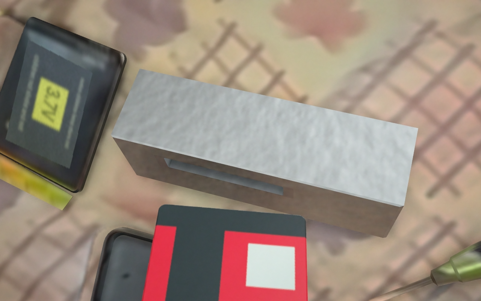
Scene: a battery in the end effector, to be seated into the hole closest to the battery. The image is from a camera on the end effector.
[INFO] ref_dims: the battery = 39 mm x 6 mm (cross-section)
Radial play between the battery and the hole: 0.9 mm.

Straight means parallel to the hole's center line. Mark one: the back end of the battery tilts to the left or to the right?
right

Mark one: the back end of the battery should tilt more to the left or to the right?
left

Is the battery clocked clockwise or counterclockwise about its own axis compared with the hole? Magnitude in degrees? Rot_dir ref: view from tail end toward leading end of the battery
clockwise, 5°

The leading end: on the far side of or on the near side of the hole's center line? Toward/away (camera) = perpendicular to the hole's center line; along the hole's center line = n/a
near side

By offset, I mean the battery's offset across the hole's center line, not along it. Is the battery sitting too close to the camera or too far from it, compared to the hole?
Too close

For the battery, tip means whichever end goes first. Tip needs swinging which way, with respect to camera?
Toward the camera.

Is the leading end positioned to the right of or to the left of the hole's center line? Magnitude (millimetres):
right, 6.1 mm

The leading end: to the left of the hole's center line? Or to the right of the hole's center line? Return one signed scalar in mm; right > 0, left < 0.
6.1
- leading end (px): [232, 215]
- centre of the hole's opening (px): [223, 176]
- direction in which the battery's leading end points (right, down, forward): [0.06, -0.76, 0.65]
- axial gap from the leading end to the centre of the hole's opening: 19.7 mm
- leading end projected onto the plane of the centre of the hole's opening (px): [252, 151]
